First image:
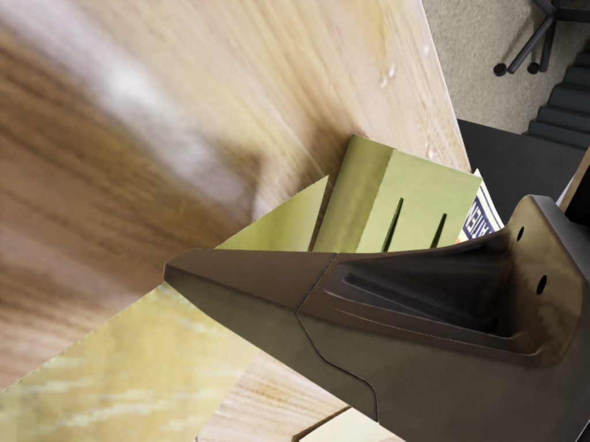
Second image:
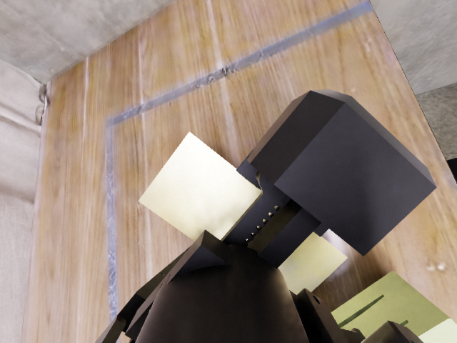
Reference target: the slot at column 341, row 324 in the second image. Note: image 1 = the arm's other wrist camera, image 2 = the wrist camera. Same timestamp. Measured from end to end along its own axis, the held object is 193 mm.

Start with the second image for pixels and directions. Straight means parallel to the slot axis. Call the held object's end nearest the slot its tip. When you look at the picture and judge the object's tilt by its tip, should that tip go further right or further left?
The tip should go further left.

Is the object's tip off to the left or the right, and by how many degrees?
The right, 9°

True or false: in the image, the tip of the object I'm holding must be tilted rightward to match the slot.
False

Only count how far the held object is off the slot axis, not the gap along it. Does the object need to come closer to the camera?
Yes.

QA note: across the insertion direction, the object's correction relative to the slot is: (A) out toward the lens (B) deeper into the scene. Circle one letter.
A

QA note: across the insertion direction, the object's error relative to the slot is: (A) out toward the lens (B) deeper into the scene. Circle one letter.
B
